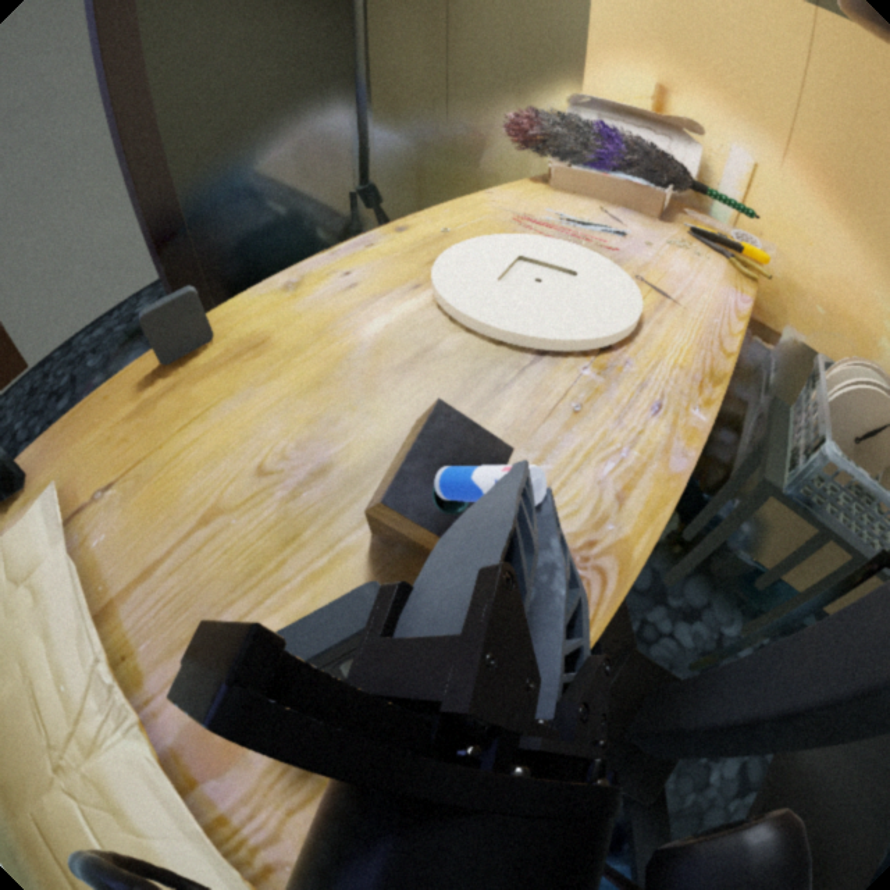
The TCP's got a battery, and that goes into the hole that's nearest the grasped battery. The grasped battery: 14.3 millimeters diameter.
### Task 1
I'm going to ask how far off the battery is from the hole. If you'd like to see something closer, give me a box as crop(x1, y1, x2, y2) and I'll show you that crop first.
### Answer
crop(410, 430, 550, 570)
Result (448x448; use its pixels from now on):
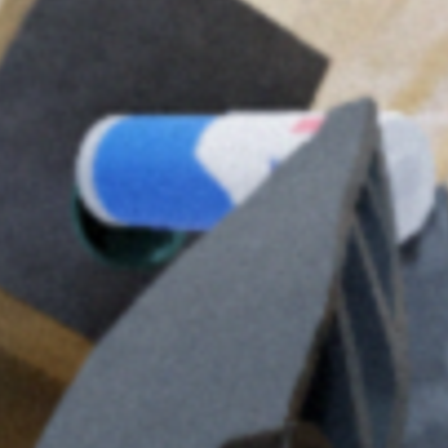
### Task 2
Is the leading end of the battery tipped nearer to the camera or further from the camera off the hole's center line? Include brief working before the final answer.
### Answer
Leading end at (115, 169)
30 mm back along its center line: (274, 174)
If it were straight, that would be at (211, 124)
The difference has a component of 45.8 px further from the camera
At about 7.54 px/mm, that's 45.8 / 7.54 = 6.1 mm
Its rear end leans asin(6.1 / 30) = 12° that way, so its leading end points nearer to the camera
Answer: Nearer
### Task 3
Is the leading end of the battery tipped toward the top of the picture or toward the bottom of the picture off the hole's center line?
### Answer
Up
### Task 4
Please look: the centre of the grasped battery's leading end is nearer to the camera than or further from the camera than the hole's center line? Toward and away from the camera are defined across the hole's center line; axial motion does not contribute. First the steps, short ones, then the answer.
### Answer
Leading end at (115, 169), hole at (130, 209)
Gap along the axis ≈ 6.3 mm
Pushed straight in, it lands at (98, 177)
Its miss has a component of 17.0 px nearer to the camera
Scale that way ≈ 6.61 px/mm
Offset = 17.0 / 6.61 = 2.6 mm
Answer: Nearer
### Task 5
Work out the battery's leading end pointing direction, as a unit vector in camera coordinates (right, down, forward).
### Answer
[-0.62, 0.05, 0.78]
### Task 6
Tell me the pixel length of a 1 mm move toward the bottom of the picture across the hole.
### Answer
7.2
